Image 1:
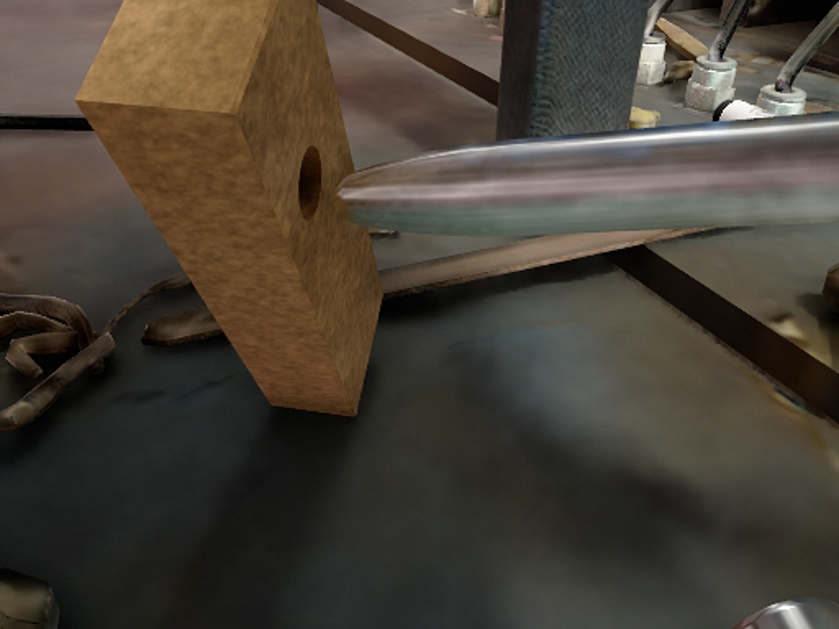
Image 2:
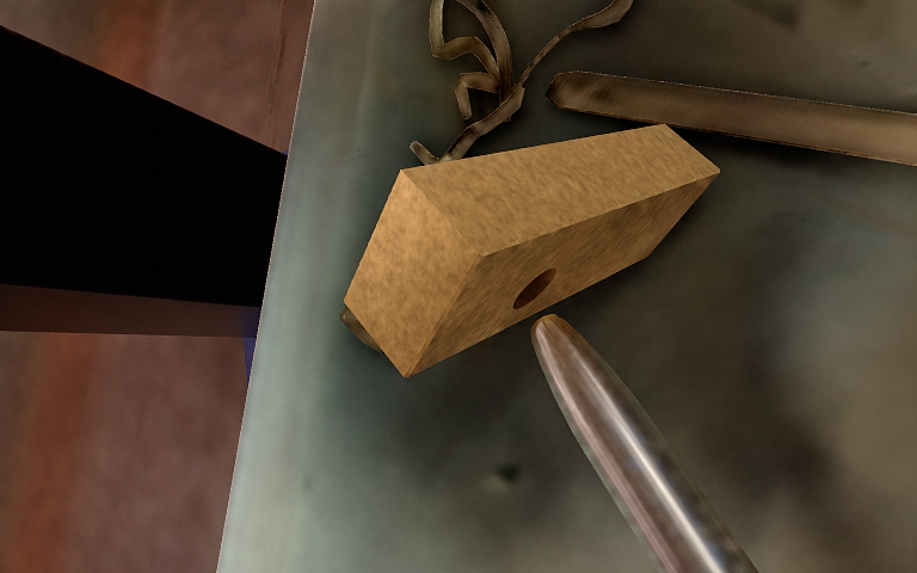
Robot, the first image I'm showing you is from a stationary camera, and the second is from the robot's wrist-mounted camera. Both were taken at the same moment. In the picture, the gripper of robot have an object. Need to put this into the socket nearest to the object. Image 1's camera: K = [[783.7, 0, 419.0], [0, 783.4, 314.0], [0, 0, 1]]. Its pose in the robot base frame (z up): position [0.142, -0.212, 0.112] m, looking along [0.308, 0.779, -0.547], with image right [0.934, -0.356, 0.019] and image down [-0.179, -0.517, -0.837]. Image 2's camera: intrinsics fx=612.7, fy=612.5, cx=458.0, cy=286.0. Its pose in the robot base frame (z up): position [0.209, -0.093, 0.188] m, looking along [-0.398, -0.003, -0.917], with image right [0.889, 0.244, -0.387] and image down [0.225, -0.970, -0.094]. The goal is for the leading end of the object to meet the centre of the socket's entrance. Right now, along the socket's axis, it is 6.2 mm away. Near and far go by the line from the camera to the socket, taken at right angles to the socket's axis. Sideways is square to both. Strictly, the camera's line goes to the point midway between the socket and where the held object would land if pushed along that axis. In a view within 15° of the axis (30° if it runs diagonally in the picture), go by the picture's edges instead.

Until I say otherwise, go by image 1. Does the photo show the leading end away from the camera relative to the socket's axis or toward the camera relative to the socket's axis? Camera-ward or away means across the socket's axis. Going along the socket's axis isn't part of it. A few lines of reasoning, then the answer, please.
Image 1: leading end at [339, 199], socket at [310, 183]
Image 2: leading end at [542, 321], socket at [534, 288]
Let g be the gap along the axis, d the offset away from image 1's camera, and s the offset downward in image 1
s ≈ 2.2 mm
In image 1 it looks 5.0 mm out along the axis: 0.96 g + 0.29 d = 5.0
In image 2 it looks -3.8 mm across the axis (right is positive): 0.95 d - 0.3 s = -3.8
Solving: g = 6.2 mm, d = -3.3 mm
Answer: toward
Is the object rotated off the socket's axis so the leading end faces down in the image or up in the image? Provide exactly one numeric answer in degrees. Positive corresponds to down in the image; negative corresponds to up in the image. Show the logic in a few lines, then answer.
Leading end at [339, 199]
50 mm back along its center line: [653, 182]
If it were straight, that would be at [648, 230]
The difference has a component of 46.7 px up in the image
At about 6.78 px/mm, that's 46.7 / 6.78 = 6.9 mm
Its tail end leans asin(6.9 / 50) = 8° that way, so its leading end points down in the image
Answer: 8
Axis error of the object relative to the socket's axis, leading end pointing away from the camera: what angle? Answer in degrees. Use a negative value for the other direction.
12
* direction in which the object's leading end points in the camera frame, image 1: [-0.93, 0.00, 0.37]
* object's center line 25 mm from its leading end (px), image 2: [605, 419]
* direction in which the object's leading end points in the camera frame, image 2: [-0.44, -0.75, 0.50]
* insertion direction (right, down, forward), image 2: [-0.63, -0.70, 0.34]
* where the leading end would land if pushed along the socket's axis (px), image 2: [523, 301]
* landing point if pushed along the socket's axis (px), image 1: [303, 195]
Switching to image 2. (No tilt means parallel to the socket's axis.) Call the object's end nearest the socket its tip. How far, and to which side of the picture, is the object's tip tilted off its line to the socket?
9° to the right
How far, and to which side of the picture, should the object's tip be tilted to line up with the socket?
9° to the left
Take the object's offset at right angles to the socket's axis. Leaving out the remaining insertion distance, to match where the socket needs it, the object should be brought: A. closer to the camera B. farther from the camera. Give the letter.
A
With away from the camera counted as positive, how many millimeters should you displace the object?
-1.1 mm
